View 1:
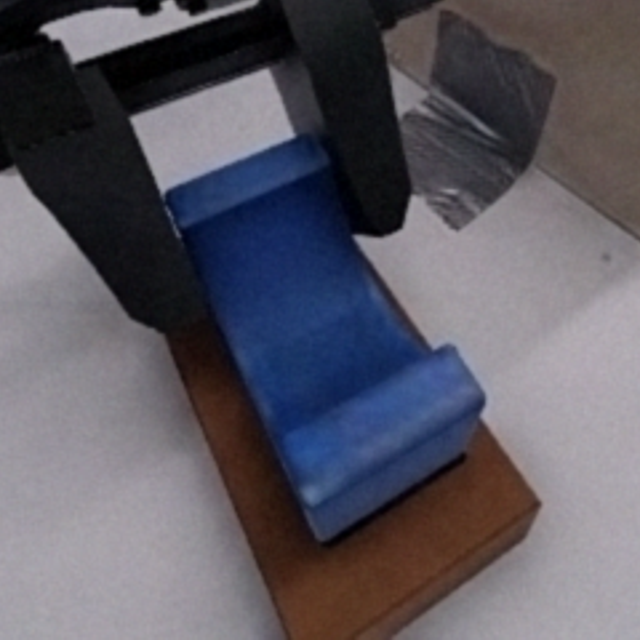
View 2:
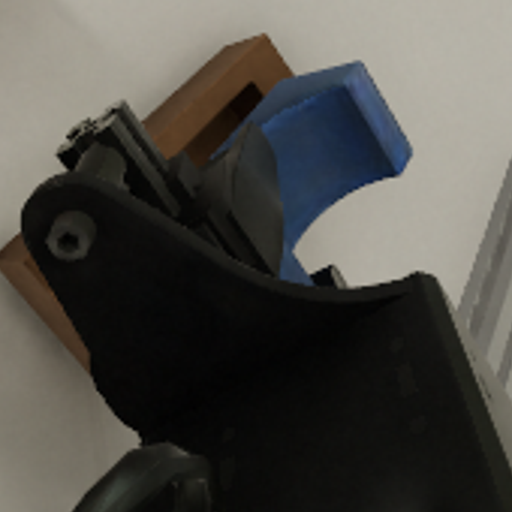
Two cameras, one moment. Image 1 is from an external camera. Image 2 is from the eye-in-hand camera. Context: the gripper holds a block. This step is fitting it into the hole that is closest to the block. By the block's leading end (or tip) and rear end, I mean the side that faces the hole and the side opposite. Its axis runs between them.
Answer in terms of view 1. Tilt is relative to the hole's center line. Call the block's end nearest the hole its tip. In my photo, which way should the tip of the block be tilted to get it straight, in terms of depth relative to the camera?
Toward the camera
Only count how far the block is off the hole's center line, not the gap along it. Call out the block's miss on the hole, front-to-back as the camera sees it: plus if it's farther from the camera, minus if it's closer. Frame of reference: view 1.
-2.3 mm
